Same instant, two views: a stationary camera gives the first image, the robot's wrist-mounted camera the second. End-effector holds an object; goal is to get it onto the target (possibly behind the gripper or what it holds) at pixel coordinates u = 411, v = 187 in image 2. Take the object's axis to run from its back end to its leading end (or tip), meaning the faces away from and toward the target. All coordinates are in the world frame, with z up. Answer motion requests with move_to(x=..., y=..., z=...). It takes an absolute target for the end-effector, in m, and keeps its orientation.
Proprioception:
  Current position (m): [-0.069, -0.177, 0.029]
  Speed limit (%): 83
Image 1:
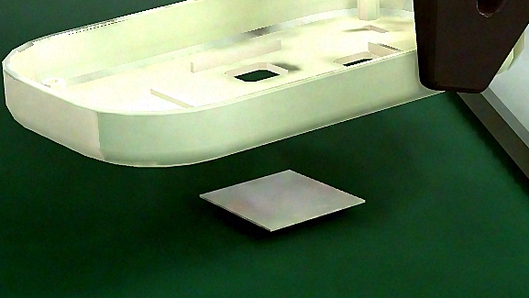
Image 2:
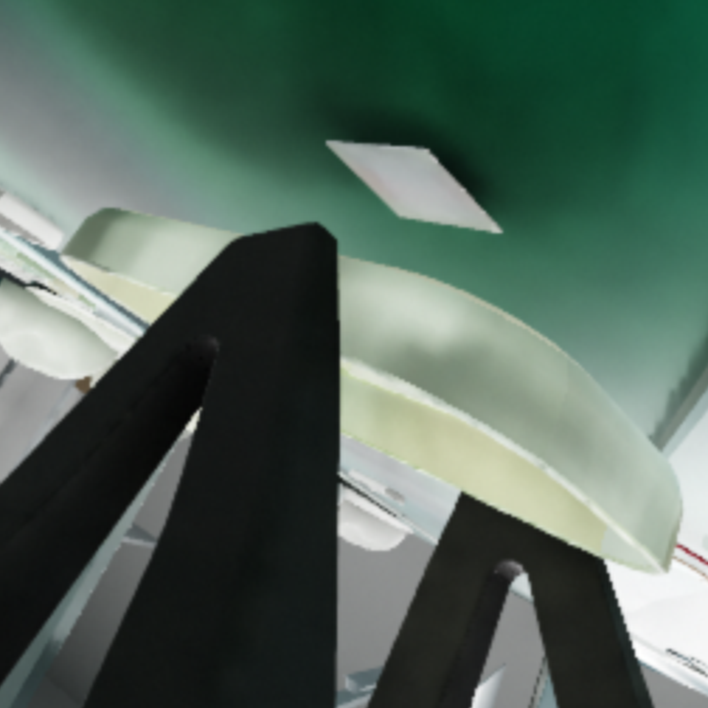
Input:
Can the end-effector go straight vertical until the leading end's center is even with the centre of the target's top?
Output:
move_to(x=-0.069, y=-0.177, z=0.006)
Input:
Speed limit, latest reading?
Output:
83%
